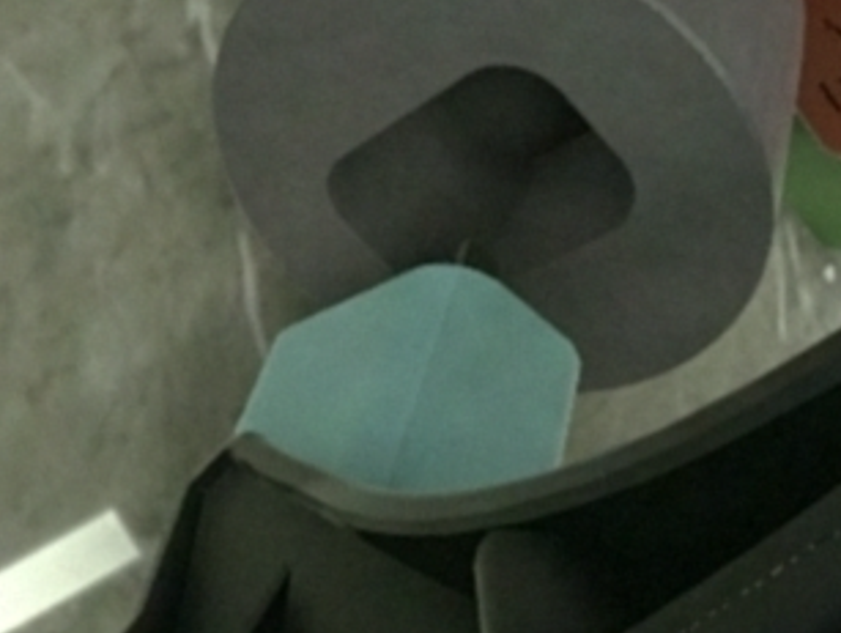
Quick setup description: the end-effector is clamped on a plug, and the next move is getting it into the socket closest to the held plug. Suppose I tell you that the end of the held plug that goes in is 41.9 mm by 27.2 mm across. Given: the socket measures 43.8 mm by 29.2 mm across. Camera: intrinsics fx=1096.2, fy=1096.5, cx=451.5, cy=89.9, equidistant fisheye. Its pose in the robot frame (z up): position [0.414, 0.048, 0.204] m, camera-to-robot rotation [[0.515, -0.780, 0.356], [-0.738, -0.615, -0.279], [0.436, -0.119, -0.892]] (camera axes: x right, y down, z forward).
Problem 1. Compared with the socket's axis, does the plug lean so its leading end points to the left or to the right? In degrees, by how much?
7° left

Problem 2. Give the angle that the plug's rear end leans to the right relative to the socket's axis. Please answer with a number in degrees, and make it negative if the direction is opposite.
+7

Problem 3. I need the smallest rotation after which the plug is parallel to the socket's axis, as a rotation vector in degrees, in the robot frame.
[-4, 1, -7]

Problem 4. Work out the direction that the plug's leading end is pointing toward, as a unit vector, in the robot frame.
[0.89, 0.01, -0.46]

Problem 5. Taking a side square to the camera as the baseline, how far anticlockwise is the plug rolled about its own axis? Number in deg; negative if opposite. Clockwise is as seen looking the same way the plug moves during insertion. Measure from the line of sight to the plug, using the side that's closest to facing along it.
-33

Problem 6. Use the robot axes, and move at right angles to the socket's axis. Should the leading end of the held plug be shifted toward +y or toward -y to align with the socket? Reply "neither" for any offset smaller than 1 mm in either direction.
+y

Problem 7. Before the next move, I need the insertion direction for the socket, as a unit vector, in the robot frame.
[0.87, -0.13, -0.48]

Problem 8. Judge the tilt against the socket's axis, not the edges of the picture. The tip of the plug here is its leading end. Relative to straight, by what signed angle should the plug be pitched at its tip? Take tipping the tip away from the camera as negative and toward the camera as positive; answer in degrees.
-4°

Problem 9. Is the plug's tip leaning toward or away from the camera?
It's leaning toward the camera.

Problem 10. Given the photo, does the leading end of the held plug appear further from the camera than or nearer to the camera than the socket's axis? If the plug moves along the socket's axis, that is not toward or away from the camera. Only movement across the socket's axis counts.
further

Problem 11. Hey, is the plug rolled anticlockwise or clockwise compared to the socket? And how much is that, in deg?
1° clockwise
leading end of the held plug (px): (451, 264)
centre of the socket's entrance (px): (472, 194)
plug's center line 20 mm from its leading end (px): (413, 379)
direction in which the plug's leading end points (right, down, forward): [0.24, -0.64, 0.73]
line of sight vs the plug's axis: 52°
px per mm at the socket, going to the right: 7.3
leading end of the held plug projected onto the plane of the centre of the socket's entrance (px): (458, 249)
